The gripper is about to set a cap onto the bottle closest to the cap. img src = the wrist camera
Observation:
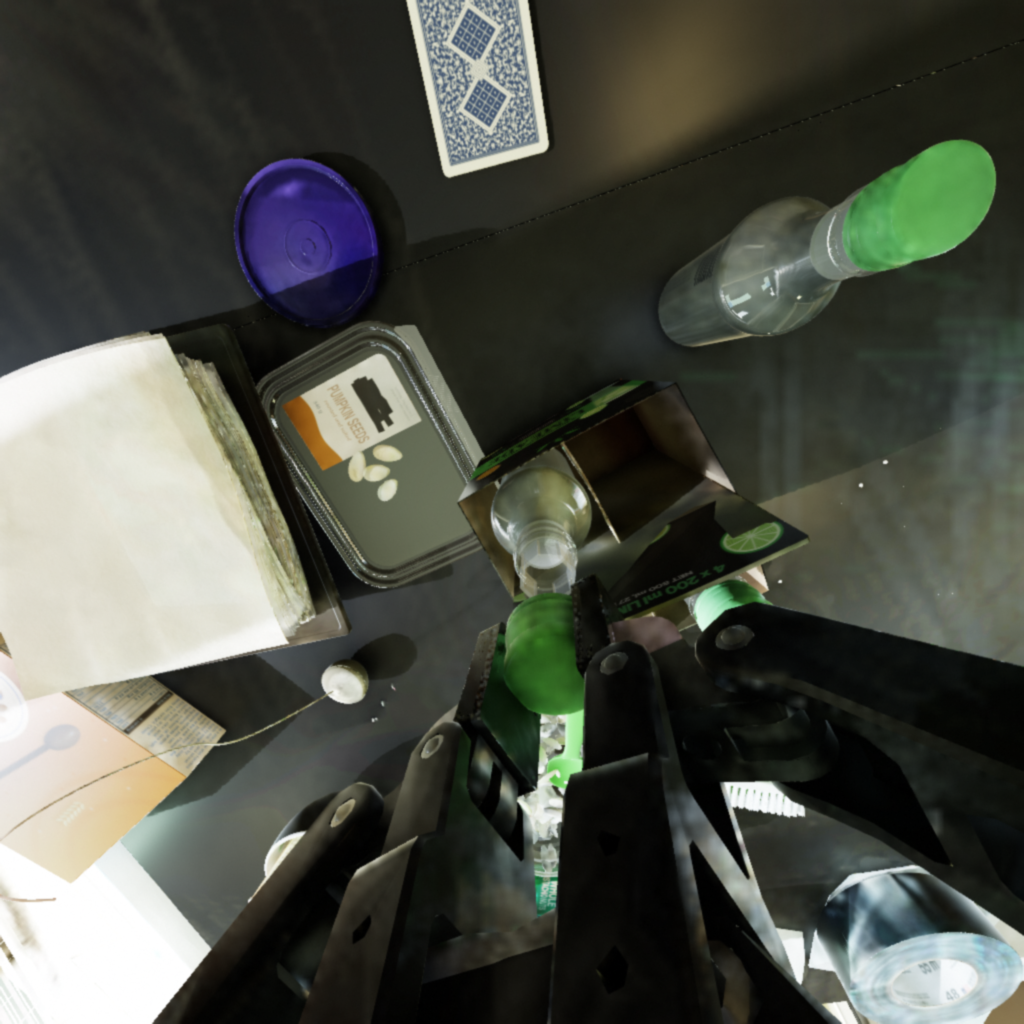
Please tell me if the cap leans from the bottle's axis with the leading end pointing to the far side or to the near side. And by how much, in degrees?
4° to the near side
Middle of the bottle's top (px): (547, 579)
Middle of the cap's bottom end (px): (551, 630)
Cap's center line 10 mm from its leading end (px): (554, 656)
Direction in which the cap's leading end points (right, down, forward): [0.02, -0.38, 0.92]
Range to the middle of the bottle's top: 14.3 cm
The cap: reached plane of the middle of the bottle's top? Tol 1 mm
No
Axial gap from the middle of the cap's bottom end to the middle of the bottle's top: 30.2 mm
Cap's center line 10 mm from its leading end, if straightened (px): (554, 653)
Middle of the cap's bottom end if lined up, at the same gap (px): (553, 630)
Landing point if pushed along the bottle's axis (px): (546, 579)
